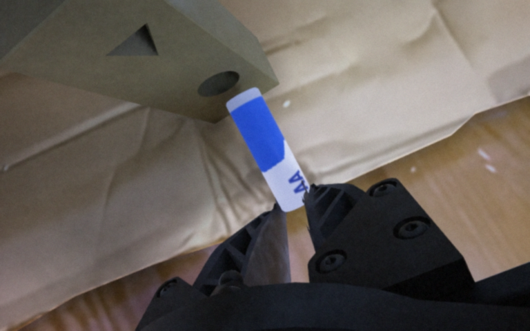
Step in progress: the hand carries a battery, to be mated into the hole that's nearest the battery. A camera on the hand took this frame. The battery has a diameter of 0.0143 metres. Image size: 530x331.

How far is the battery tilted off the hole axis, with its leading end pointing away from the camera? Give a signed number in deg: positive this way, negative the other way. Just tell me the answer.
-14
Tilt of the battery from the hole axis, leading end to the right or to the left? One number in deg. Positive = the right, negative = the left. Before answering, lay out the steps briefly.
Leading end at [240, 95]
30 mm back along its center line: [276, 162]
If it were straight, that would be at [272, 163]
The difference has a component of 4.6 px to the right
At about 2.57 px/mm, that's 4.6 / 2.57 = 1.8 mm
Its tail end leans asin(1.8 / 30) = 3° that way, so its leading end points to the left
Answer: -3
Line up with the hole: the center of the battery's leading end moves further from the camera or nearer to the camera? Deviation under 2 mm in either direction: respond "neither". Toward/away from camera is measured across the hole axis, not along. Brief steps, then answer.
Leading end at [240, 95], hole at [218, 84]
Gap along the axis ≈ 8.0 mm
Pushed straight in, it lands at [232, 77]
Its miss has a component of 0.1 px nearer to the camera
Scale that way ≈ 1.11 px/mm
Offset = 0.1 / 1.11 = 0.1 mm
Answer: neither
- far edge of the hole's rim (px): [223, 92]
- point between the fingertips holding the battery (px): [289, 183]
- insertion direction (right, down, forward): [-0.41, -0.89, 0.18]
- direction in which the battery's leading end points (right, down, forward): [-0.47, -0.88, -0.07]
